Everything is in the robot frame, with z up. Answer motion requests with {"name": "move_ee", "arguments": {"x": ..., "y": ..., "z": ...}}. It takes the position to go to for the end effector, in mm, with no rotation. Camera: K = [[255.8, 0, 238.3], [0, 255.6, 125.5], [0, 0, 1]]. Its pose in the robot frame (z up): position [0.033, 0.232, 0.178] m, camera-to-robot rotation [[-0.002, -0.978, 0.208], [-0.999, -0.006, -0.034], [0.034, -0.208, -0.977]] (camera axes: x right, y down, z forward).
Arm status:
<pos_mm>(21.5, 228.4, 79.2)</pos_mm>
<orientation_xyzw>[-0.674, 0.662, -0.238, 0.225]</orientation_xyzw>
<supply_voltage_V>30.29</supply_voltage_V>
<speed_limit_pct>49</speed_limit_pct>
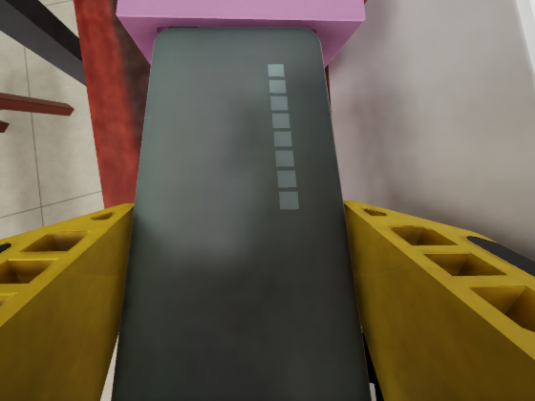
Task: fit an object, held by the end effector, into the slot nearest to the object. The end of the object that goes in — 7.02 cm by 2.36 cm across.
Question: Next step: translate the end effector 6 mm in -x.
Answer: {"name": "move_ee", "arguments": {"x": 15.5, "y": 228.4, "z": 79.2}}
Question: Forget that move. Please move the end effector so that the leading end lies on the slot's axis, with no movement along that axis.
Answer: {"name": "move_ee", "arguments": {"x": 21.5, "y": 228.5, "z": 76.0}}
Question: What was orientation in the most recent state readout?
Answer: [-0.674, 0.662, -0.238, 0.225]
